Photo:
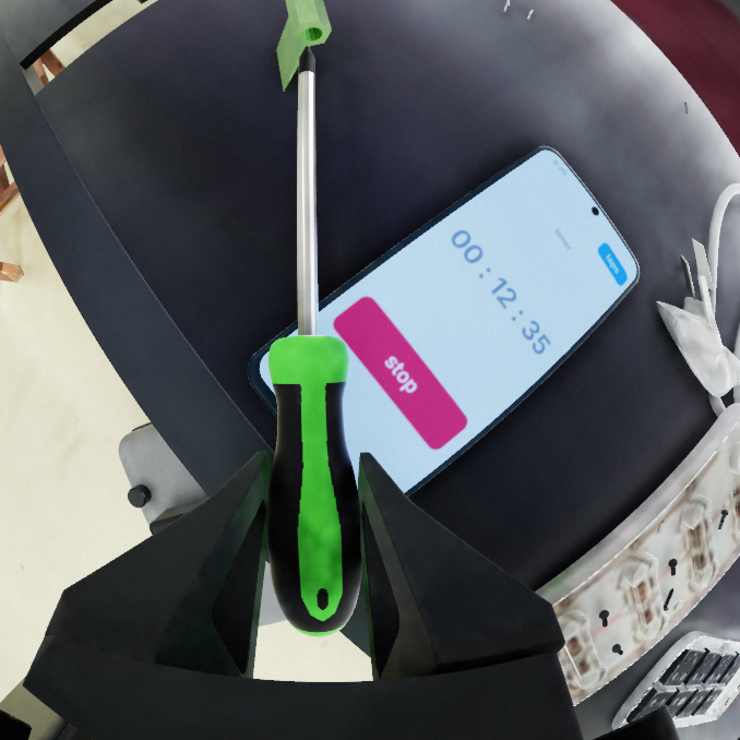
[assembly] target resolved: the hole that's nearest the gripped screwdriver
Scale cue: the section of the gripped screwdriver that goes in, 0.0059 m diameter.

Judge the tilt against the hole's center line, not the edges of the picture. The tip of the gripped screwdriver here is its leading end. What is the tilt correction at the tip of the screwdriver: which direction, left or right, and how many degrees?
Left, 8°

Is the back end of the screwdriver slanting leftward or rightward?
It slants leftward.

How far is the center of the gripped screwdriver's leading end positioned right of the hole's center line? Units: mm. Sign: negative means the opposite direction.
-3.0

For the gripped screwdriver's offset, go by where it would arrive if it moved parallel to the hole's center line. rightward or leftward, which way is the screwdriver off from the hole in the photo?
leftward

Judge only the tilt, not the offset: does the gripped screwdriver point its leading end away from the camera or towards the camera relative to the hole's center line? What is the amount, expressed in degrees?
away, 1°

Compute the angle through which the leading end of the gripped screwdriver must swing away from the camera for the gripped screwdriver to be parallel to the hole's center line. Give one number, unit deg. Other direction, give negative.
-1

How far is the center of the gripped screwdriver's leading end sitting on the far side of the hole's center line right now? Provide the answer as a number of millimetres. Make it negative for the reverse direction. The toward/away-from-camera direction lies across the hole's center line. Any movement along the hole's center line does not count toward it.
-0.6
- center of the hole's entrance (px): (312, 34)
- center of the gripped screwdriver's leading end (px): (307, 47)
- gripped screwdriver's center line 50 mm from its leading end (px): (306, 154)
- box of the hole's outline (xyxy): [303, 27, 322, 40]
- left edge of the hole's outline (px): (302, 36)
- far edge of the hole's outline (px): (314, 40)
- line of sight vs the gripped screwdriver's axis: 43°
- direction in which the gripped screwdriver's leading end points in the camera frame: [-0.02, -1.00, 0.01]
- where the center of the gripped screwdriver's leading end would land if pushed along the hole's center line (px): (304, 34)
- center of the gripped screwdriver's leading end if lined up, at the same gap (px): (315, 46)
